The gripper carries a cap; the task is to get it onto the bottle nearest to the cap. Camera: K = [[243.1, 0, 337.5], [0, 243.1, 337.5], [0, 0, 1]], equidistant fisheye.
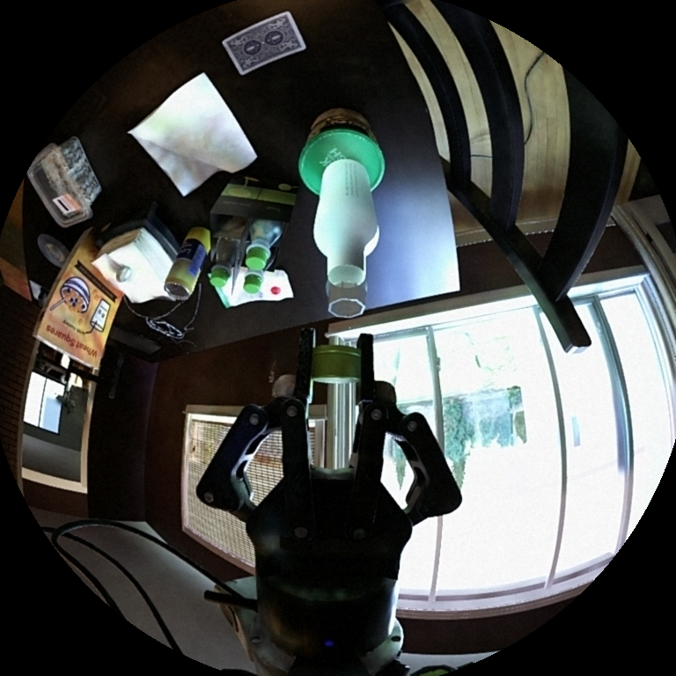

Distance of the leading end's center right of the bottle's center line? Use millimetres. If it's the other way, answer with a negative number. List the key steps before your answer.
Leading end at (336, 351), bottle at (346, 308)
Gap along the axis ≈ 26.8 mm
Pushed straight on, it lands at (337, 308)
Its miss has a component of 9.0 px left
Scale that way ≈ 1.7 px/mm
Offset = 9.0 / 1.7 = 5.3 mm
So: -5.3
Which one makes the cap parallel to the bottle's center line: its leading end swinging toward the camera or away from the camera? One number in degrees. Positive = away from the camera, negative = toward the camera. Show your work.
Leading end at (336, 351)
10 mm back along its center line: (335, 369)
If it were straight, that would be at (336, 368)
The difference has a component of 0.8 px away from the camera
At about 0.56 px/mm, that's 0.8 / 0.56 = 1.4 mm
Its rear end leans asin(1.4 / 10) = 8° that way, so its leading end points toward the camera
So: 8
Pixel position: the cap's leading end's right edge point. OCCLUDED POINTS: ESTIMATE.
(362, 351)
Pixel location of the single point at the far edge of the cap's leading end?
(337, 356)
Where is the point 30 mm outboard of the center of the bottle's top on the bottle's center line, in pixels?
(346, 356)
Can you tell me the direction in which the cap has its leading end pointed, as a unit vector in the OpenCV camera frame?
[0.03, -0.96, 0.28]
